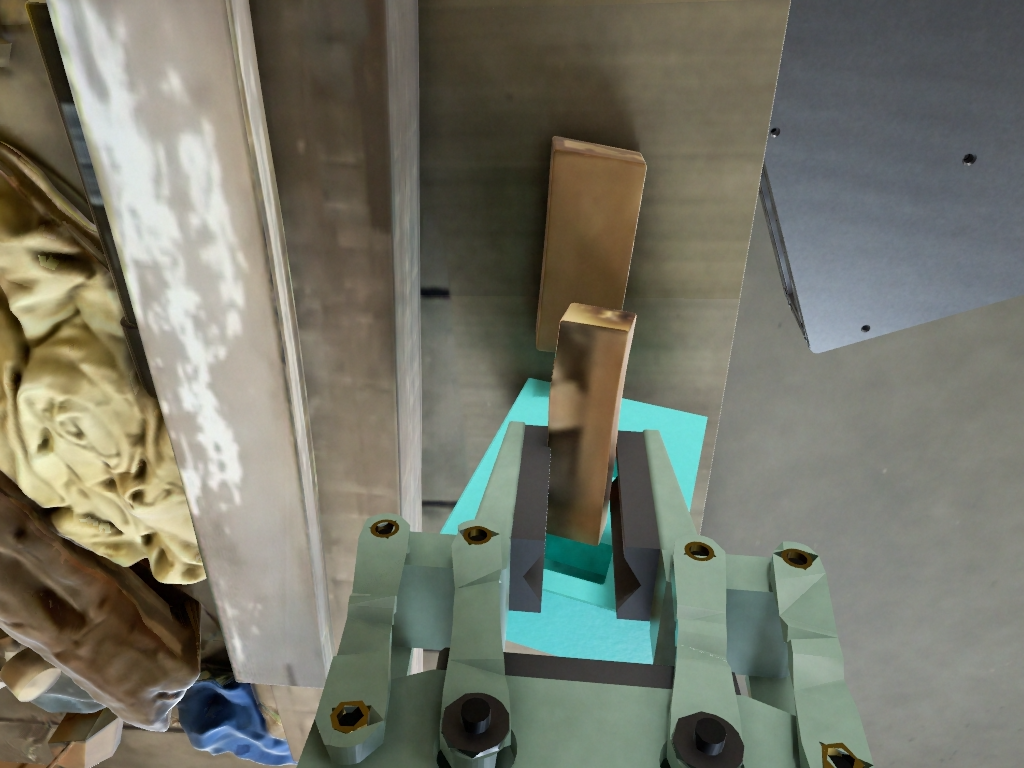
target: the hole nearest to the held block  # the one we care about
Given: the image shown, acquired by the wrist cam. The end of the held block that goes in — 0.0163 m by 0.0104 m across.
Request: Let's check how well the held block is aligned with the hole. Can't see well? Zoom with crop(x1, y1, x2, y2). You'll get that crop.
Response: crop(370, 400, 650, 680)
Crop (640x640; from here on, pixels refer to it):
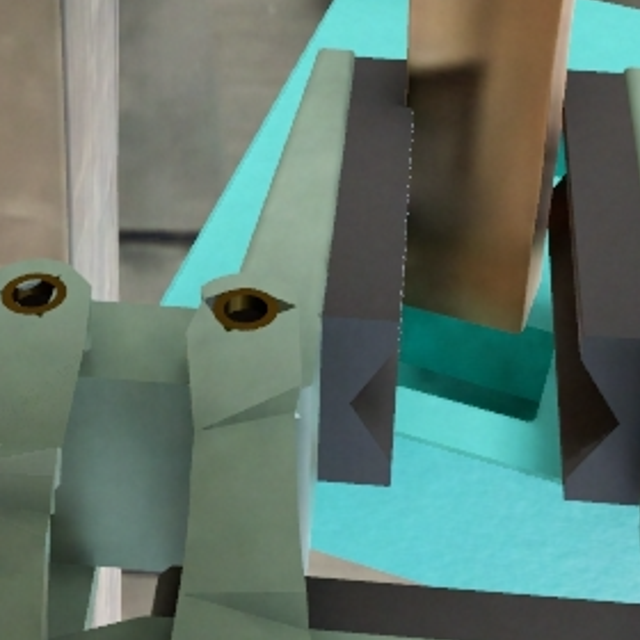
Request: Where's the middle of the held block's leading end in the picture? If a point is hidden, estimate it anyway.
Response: (470, 295)
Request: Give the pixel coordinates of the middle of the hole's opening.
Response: (464, 354)
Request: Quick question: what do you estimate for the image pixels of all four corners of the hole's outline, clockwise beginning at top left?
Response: (400, 289), (560, 333), (533, 424), (365, 376)
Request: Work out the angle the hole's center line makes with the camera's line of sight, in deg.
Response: 42°
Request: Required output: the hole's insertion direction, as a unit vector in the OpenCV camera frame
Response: [-0.04, 0.82, 0.57]
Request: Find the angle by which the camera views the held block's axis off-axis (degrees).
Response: 45°
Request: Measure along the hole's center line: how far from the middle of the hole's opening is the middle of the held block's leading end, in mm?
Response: 7.9 mm
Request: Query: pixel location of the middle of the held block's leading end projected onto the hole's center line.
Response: (469, 311)
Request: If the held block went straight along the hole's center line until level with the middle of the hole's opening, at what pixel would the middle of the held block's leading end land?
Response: (465, 338)
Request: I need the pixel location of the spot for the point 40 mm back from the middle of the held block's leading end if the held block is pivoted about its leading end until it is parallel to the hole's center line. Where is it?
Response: (501, 49)
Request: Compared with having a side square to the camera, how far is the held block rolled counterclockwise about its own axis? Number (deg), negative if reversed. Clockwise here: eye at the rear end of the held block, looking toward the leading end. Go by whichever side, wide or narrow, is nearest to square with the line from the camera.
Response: -13
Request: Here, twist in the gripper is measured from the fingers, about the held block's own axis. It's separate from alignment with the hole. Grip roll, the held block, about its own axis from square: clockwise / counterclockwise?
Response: Clockwise
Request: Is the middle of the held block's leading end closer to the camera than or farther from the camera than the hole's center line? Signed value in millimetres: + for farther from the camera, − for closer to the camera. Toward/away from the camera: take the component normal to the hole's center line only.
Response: 2.7
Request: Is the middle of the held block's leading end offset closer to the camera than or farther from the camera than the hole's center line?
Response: Farther
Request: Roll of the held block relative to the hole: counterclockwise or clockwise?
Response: Clockwise
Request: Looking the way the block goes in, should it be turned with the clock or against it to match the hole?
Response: Against it
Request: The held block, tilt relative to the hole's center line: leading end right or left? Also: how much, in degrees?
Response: Right, 1°
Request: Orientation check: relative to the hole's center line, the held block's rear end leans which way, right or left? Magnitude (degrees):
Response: Left, 1°
